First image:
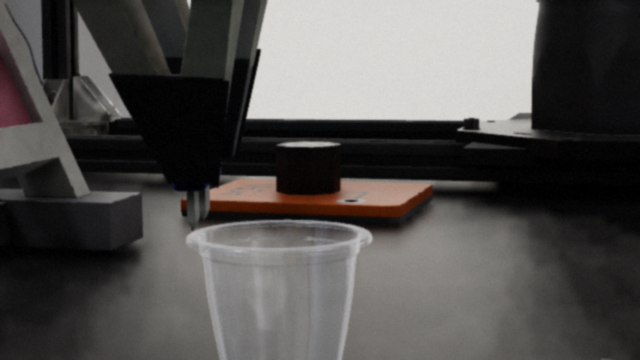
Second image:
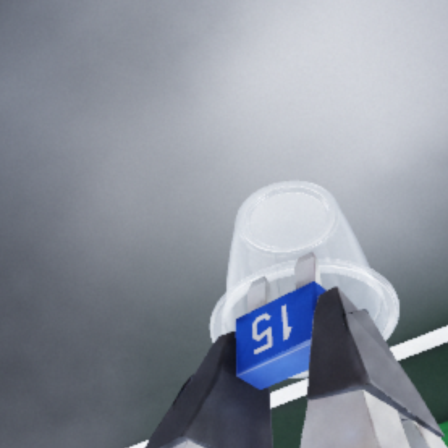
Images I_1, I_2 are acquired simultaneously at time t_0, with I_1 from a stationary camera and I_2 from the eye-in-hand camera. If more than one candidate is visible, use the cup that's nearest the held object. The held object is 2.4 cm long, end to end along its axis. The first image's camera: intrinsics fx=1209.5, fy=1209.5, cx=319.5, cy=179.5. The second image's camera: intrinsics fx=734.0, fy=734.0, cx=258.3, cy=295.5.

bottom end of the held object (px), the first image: [199, 223]
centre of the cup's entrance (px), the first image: [279, 233]
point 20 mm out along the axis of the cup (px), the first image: [278, 148]
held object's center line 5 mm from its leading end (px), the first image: [198, 203]
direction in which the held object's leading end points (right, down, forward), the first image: [0.02, 0.98, 0.19]
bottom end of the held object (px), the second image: [281, 267]
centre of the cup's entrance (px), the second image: [305, 327]
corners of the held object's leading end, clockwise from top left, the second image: [248, 281], [311, 248], [315, 252], [252, 284]
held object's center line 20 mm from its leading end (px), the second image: [287, 350]
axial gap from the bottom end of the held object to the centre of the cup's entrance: 0.6 mm
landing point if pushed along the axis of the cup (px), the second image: [281, 264]
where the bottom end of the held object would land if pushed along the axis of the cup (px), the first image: [199, 226]
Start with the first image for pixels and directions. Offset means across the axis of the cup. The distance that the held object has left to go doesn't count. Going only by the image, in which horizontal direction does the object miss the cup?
Leftward
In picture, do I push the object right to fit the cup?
Yes
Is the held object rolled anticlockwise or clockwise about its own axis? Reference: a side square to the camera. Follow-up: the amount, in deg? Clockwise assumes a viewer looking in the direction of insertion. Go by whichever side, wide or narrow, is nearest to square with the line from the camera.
clockwise, 13 deg
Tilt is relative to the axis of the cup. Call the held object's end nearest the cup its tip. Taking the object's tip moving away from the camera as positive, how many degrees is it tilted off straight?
4°
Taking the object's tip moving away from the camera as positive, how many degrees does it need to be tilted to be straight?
-4°
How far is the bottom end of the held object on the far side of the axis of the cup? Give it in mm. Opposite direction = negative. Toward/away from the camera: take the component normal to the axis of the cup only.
+12.8
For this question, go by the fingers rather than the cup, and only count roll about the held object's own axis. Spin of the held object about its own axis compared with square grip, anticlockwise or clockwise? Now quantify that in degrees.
0 deg
